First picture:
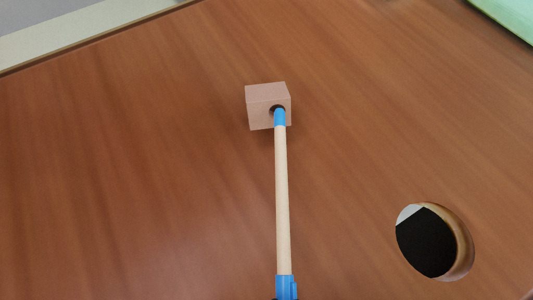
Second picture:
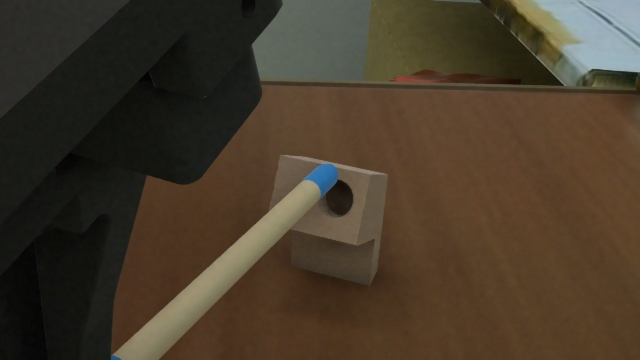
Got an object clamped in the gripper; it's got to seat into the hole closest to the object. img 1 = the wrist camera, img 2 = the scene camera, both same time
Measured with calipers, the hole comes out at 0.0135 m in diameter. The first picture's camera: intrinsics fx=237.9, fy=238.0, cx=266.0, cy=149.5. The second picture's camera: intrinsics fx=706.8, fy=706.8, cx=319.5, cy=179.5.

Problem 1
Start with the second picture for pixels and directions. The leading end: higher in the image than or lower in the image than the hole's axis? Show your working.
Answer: Leading end at (330, 171), hole at (334, 198)
Gap along the axis ≈ 13.8 mm
Pushed straight in, it lands at (340, 171)
Its miss has a component of 26.5 px up in the image
Scale that way ≈ 2.89 px/mm
Offset = 26.5 / 2.89 = 9.2 mm
Answer: Higher
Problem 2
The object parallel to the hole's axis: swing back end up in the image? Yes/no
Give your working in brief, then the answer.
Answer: Leading end at (330, 171)
50 mm back along its center line: (249, 248)
If it were straight, that would be at (279, 171)
The difference has a component of 78.8 px down in the image
At about 3.77 px/mm, that's 78.8 / 3.77 = 20.9 mm
Its back end leans asin(20.9 / 50) = 25° that way, so its leading end points up in the image
Answer: Yes
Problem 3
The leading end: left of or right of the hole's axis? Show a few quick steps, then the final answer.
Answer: Leading end at (330, 171), hole at (334, 198)
Gap along the axis ≈ 13.8 mm
Pushed straight in, it lands at (340, 171)
Its miss has a component of 5.9 px right
Scale that way ≈ 2.8 px/mm
Offset = 5.9 / 2.8 = 2.1 mm
Answer: Right
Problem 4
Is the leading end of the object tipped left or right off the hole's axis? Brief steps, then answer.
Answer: Leading end at (330, 171)
50 mm back along its center line: (249, 248)
If it were straight, that would be at (279, 171)
The difference has a component of 37.1 px left
At about 3.54 px/mm, that's 37.1 / 3.54 = 10.5 mm
Its back end leans asin(10.5 / 50) = 12° that way, so its leading end points right
Answer: Right
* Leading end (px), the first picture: (279, 110)
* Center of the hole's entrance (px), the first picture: (277, 112)
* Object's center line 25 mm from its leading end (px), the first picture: (280, 142)
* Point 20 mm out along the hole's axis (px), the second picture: (318, 200)
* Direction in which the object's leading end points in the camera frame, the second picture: [0.45, -0.42, 0.79]
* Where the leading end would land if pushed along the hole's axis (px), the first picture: (276, 101)
